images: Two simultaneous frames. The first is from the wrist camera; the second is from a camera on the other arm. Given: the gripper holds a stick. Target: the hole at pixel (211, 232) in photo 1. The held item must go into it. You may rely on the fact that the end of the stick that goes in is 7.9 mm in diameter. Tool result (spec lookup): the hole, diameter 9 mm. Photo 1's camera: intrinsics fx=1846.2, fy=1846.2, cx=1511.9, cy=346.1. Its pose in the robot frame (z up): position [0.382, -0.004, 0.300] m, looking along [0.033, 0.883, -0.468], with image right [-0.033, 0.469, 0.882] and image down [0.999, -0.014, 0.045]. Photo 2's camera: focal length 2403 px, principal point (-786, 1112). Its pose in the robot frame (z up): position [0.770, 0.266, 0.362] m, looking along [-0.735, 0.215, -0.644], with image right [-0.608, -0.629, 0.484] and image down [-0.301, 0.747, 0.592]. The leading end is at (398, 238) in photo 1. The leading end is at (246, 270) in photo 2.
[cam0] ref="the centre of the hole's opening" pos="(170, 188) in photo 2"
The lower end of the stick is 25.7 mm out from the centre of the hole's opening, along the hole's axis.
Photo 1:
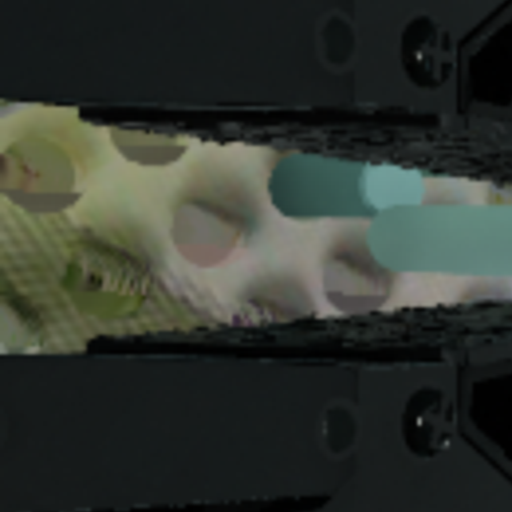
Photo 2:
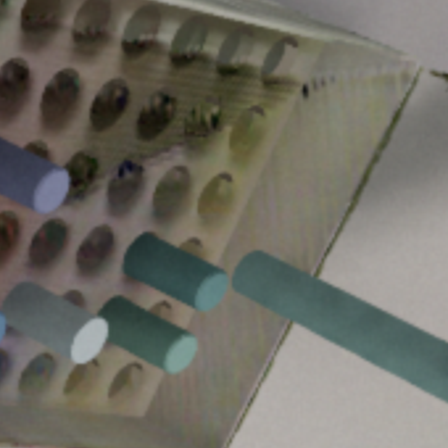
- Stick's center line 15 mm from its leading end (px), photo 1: (478, 240)
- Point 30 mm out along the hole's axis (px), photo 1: (356, 236)
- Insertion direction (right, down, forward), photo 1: [-0.88, -0.04, 0.47]
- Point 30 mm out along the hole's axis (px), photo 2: (294, 246)
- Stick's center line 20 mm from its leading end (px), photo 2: (331, 313)
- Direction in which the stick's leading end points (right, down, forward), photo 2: [-0.47, -0.60, 0.64]
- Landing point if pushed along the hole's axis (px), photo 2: (143, 220)
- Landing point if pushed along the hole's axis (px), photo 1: (274, 234)

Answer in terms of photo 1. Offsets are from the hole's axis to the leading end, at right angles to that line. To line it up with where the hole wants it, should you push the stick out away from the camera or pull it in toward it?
Pull in

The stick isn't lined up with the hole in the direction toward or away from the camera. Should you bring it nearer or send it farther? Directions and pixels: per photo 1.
Nearer

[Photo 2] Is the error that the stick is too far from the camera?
No

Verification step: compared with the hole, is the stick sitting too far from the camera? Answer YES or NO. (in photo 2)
NO
